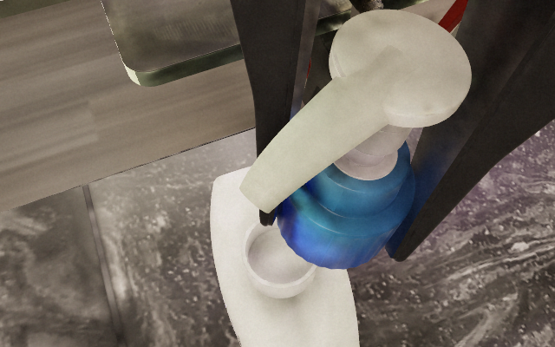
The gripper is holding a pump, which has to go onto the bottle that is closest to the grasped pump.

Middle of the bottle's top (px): (280, 248)
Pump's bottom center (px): (332, 215)
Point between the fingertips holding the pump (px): (334, 239)
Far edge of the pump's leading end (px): (338, 166)
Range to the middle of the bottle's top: 15.6 cm
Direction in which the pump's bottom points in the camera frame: [-0.08, 0.49, 0.87]
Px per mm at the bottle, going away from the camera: 2.9
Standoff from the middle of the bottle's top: 34.0 mm
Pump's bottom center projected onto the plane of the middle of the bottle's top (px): (321, 255)
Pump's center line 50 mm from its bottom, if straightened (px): (365, 101)

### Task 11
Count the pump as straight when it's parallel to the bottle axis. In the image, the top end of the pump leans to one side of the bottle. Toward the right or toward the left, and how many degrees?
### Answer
Toward the right, 4°

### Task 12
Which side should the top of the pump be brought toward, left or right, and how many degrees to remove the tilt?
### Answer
Left, 4°

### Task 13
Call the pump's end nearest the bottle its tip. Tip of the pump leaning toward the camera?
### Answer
Yes

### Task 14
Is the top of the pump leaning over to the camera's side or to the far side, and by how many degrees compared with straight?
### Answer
To the far side, 3 degrees.
